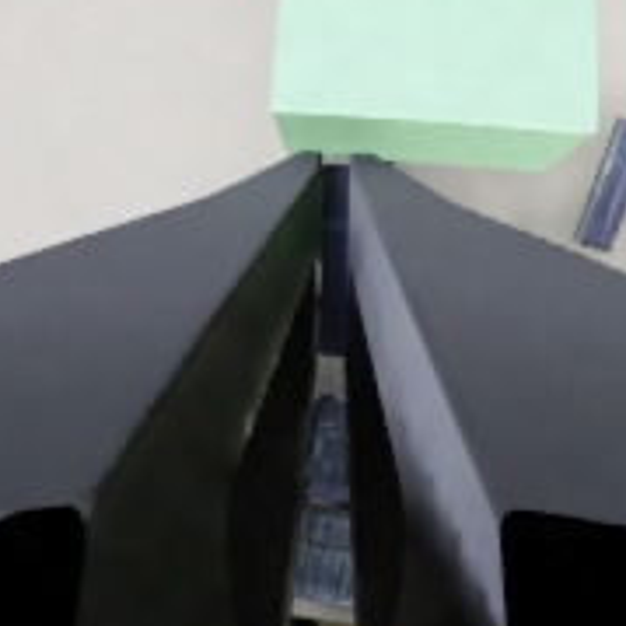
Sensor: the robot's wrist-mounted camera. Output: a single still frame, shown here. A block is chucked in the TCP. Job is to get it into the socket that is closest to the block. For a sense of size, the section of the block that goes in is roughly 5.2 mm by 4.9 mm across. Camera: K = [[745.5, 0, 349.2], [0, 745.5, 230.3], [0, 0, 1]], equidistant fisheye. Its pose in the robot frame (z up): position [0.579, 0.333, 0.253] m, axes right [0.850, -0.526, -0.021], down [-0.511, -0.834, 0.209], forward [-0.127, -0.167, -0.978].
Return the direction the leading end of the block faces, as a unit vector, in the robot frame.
[0.45, 0.83, -0.32]
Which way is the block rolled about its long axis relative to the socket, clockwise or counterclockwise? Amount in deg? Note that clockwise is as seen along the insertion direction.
Hard to tell from this view: probably between 14° clockwise and 25° counterclockwise. I'd look again from closer, or from another side.
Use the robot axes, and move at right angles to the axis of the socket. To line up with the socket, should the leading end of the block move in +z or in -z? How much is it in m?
-z, 0.003 m
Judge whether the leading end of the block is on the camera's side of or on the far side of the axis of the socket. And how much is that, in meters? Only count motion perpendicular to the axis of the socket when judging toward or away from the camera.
Camera's side, 0.003 m
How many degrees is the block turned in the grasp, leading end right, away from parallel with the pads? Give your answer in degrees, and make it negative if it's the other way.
-4
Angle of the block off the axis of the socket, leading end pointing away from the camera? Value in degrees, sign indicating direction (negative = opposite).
1
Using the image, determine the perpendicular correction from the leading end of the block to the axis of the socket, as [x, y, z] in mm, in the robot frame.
[-0.4, -0.8, -2.7]
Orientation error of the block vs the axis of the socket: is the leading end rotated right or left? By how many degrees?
Left, 6°
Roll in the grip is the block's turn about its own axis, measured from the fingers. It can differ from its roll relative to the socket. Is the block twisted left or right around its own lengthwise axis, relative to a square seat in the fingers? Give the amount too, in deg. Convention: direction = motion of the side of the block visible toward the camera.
Can't tell exactly from this view: somewhere between 21° left and 18° right. I'd look again from closer, or from another side.
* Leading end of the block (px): (336, 168)
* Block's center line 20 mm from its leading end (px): (343, 329)
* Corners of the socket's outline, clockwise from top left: (315, 142), (361, 144), (360, 154), (317, 151)
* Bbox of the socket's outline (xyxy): [315, 142, 361, 154]
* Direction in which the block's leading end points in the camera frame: [-0.04, -0.99, 0.12]
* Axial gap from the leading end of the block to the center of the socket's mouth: 0.003 m
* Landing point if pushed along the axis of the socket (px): (337, 143)
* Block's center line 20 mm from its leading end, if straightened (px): (325, 329)
